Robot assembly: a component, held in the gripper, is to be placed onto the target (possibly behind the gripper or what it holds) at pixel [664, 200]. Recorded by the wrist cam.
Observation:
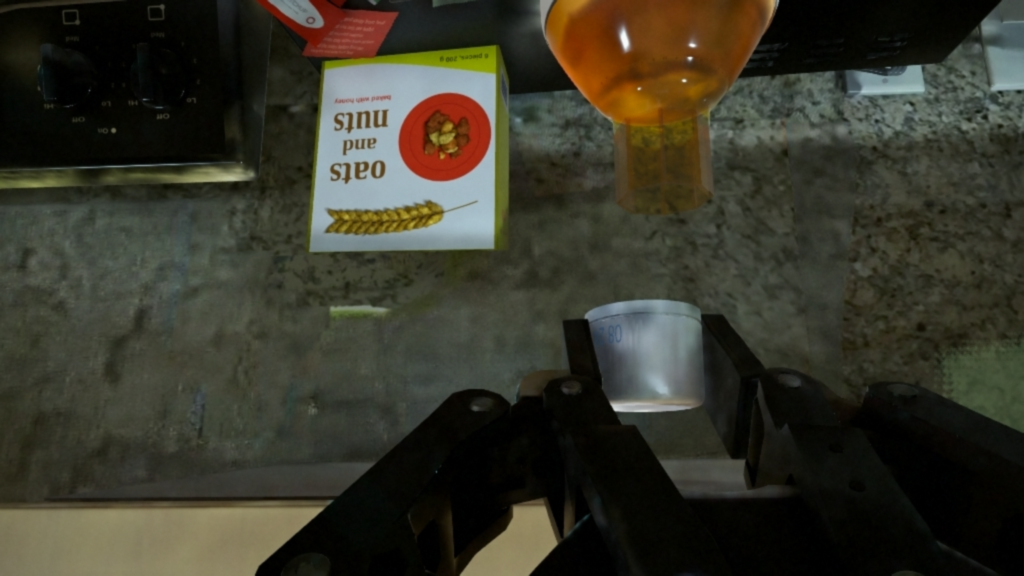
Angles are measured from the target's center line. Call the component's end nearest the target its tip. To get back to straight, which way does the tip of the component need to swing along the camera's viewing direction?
Toward the camera
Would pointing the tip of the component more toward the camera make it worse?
No
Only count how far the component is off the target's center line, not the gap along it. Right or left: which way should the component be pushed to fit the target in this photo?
It should be pushed to the right.
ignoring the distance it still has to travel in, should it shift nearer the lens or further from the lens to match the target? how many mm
nearer the lens, 6 mm
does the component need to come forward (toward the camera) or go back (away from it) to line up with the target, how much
forward, 6 mm
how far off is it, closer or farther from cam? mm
farther, 6 mm
